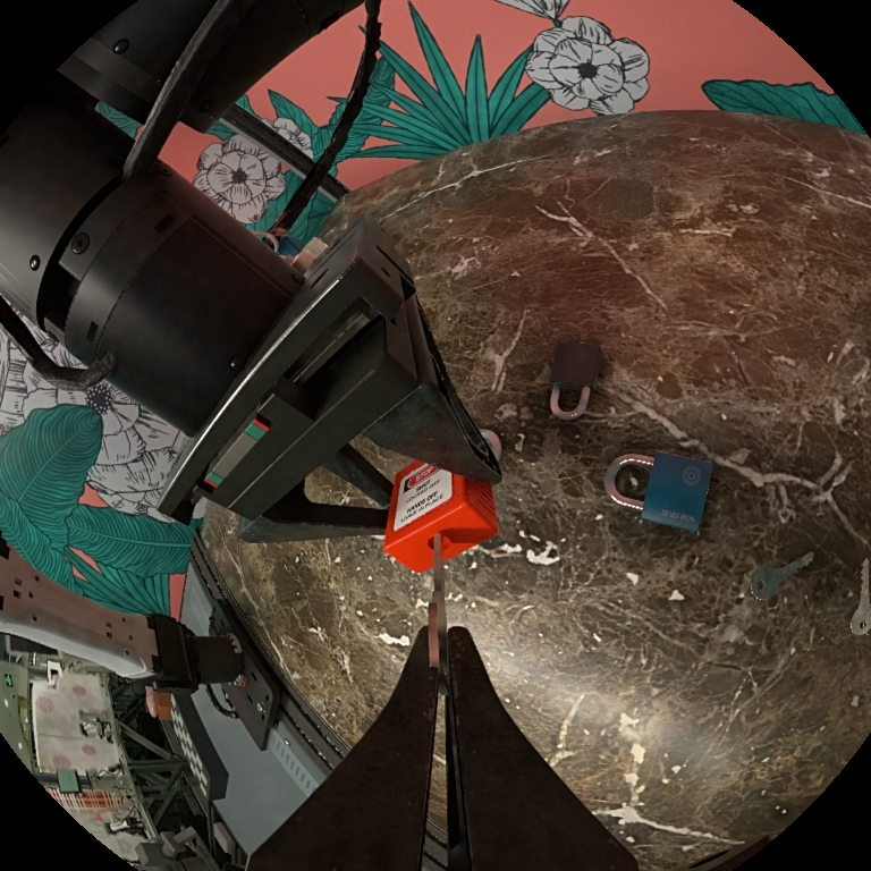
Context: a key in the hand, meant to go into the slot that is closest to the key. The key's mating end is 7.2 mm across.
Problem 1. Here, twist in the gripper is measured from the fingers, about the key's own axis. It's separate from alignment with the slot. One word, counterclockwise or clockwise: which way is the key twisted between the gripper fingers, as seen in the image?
counterclockwise
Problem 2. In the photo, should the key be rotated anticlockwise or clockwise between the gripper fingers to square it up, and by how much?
It should be rotated 11° clockwise between the fingers.
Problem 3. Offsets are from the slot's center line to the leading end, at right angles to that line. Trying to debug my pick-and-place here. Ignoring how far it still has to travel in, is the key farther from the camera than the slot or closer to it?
Closer
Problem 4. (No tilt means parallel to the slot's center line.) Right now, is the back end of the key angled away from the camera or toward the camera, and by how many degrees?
Toward the camera, 7 degrees
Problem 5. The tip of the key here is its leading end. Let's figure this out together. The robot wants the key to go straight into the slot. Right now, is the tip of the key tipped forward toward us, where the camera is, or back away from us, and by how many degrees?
Back away from us, 7 degrees.
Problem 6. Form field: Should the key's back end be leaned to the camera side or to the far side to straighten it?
The back end should be leaned 7° to the far side.
